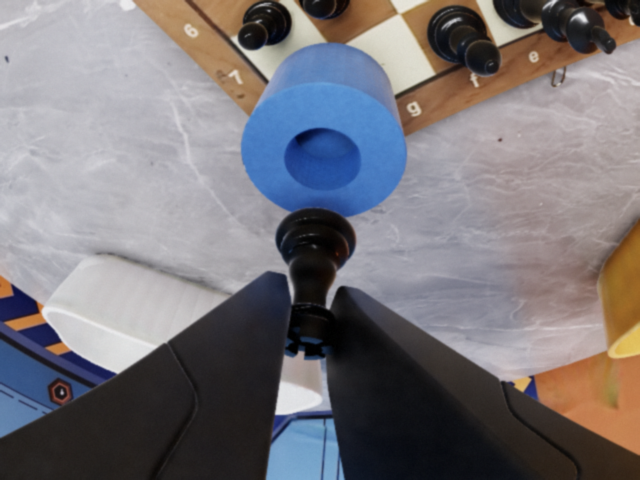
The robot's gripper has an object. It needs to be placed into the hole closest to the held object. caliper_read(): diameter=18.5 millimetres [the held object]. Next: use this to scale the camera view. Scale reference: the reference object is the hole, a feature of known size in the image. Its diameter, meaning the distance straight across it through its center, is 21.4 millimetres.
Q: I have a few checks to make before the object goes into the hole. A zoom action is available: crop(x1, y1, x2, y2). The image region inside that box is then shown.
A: crop(140, 40, 470, 370)
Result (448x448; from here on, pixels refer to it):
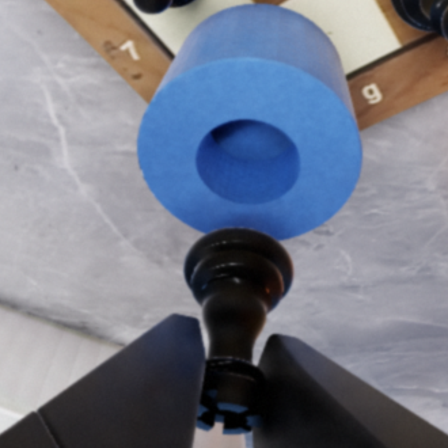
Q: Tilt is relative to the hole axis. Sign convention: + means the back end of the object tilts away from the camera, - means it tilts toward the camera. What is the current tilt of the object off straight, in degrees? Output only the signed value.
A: -2.6
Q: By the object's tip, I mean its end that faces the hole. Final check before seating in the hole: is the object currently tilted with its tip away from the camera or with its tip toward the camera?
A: It is tilted with its tip 2.6° away from the camera.
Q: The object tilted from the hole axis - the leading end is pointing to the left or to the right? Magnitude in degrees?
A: 0.6 degrees left
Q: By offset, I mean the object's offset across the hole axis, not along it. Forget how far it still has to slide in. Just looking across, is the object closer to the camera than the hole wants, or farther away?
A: farther away
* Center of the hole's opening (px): (247,164)
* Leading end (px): (239,265)
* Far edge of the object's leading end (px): (234,299)
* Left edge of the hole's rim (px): (195,158)
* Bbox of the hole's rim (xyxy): [195, 119, 300, 204]
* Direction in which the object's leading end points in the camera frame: [0.07, -0.73, 0.68]
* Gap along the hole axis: 24.3 mm
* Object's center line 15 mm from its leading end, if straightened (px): (230,340)
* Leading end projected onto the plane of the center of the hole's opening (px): (249,177)
